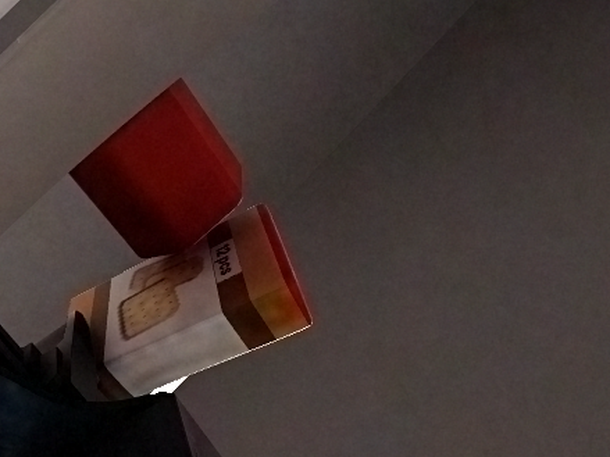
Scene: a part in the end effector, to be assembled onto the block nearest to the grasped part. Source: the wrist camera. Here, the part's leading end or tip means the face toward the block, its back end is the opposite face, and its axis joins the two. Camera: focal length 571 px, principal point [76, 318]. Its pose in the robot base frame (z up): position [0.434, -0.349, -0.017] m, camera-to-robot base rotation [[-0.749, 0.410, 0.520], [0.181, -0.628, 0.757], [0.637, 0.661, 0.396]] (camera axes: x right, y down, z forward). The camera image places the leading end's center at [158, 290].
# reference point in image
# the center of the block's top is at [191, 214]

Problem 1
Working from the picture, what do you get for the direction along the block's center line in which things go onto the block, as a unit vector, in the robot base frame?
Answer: [0.00, 0.00, -1.00]

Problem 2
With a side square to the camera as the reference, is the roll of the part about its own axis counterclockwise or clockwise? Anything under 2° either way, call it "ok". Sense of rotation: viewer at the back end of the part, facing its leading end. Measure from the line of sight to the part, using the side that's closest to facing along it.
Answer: Counterclockwise

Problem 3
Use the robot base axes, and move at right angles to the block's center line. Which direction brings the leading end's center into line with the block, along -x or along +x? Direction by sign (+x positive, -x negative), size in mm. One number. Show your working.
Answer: Move right ≈ 22.8 mm, along [-0.93, 0.37, 0.00]
Move to the far side ≈ 18.2 mm, along [0.37, 0.93, 0.00]
x: 22.8 × -0.93 + 18.2 × 0.37 = -14.5 mm
So: -14.5

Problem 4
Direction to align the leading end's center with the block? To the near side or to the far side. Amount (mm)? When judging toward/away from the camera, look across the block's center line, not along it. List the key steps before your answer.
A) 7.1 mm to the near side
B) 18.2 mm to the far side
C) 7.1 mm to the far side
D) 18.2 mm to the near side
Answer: Leading end at [158, 290], block at [191, 214]
Gap along the axis ≈ 5.2 mm
Pushed straight on, it lands at [148, 279]
Its miss has a component of 23.7 px to the near side
Scale that way ≈ 1.3 px/mm
Offset = 23.7 / 1.3 = 18.2 mm
So: B

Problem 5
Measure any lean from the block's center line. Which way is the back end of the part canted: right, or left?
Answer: It's canted left.

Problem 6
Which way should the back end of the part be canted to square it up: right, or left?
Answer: It should be canted right.

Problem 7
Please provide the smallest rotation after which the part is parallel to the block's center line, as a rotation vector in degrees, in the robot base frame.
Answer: [-2, -5, 0]
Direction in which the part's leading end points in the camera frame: [-0.56, -0.71, -0.42]
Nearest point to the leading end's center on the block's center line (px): [200, 225]
